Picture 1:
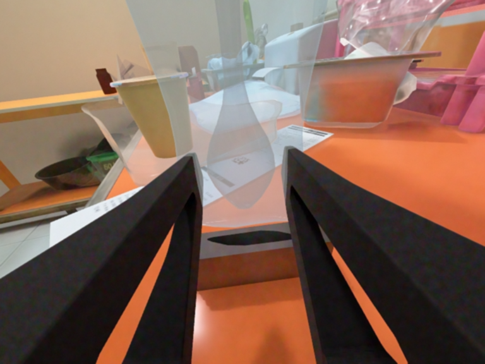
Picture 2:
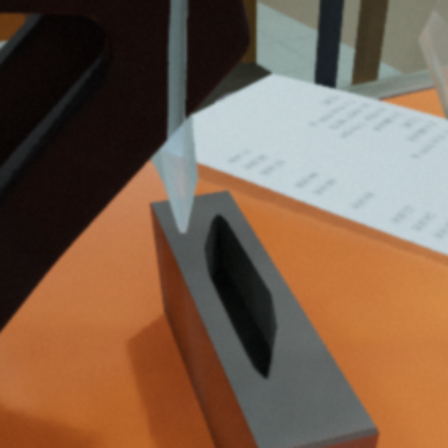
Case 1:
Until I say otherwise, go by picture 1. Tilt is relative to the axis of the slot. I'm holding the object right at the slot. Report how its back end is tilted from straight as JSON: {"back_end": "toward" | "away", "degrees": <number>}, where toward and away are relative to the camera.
{"back_end": "away", "degrees": 3}
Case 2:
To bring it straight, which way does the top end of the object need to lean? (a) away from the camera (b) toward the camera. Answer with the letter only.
b
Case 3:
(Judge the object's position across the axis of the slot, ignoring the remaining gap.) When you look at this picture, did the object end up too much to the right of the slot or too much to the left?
left
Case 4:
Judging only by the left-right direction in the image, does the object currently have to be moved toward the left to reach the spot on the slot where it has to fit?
No
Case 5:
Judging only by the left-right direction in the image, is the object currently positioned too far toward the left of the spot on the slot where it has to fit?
Yes
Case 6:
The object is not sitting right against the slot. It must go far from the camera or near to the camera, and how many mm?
Far from the camera, by 11.0 mm.
